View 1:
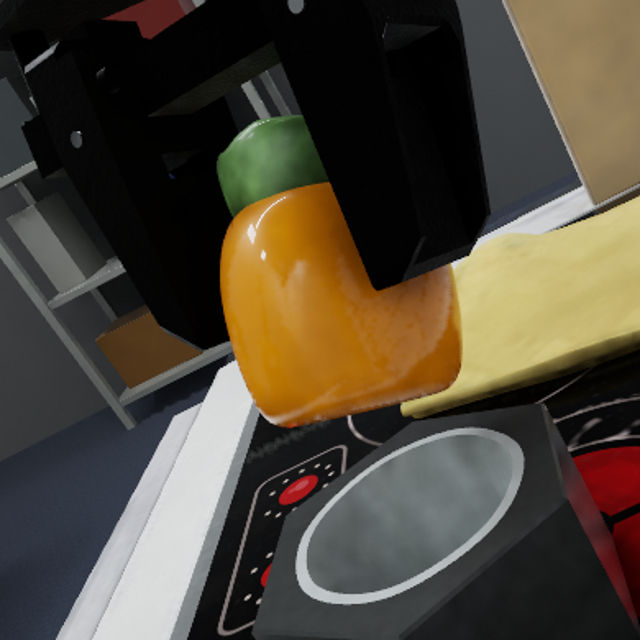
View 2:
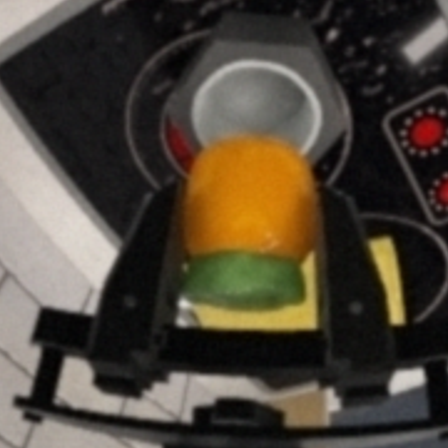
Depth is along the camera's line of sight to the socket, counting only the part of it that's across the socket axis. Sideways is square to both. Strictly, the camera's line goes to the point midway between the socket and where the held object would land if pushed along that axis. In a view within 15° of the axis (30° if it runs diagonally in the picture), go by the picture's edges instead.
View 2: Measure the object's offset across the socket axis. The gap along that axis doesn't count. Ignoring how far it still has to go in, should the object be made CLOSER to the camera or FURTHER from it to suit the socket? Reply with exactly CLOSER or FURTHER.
CLOSER
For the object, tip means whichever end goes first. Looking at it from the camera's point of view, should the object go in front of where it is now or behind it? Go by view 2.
front
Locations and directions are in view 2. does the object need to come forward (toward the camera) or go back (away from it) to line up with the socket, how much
forward, 3 mm
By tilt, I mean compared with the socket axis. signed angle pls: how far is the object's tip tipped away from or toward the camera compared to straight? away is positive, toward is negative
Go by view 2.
-30°
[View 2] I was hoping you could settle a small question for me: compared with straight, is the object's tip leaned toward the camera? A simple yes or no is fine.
Yes
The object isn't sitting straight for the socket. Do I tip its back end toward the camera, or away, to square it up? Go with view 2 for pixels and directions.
Toward
